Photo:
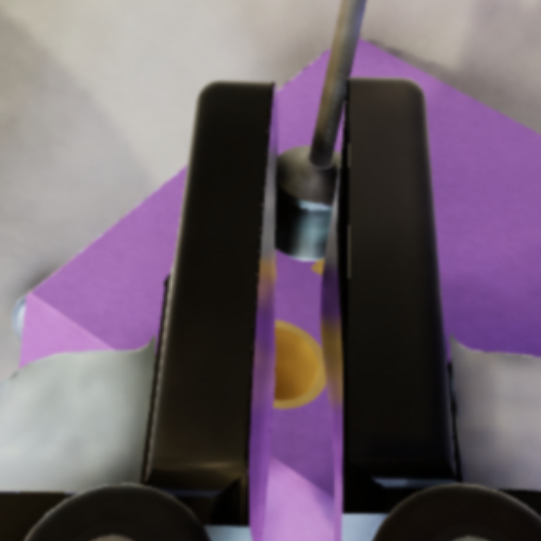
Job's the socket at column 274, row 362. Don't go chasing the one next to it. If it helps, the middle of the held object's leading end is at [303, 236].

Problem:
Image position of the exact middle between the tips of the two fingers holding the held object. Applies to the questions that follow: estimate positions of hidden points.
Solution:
[312, 144]

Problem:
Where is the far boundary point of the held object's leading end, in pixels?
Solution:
[312, 213]

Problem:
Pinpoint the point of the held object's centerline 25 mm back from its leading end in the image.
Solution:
[351, 10]

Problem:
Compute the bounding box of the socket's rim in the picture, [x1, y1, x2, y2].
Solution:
[230, 326, 318, 400]

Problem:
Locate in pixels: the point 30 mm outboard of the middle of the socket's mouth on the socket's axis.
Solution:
[338, 172]

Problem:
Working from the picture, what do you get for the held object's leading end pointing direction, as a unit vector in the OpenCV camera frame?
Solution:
[-0.15, 0.78, 0.60]

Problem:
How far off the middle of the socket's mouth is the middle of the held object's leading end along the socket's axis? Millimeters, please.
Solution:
28 mm

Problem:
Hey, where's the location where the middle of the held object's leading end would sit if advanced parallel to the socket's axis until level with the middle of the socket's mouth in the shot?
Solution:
[247, 411]

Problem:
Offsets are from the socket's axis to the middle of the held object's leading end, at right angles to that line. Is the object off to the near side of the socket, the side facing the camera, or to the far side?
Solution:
near

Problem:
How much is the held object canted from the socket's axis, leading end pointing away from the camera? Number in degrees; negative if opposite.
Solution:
-1

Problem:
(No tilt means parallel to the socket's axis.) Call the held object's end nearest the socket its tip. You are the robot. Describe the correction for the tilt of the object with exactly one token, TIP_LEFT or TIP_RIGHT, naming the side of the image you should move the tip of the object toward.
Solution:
TIP_LEFT

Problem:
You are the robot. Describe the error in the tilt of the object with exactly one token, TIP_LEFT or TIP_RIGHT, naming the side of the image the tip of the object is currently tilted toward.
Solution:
TIP_RIGHT
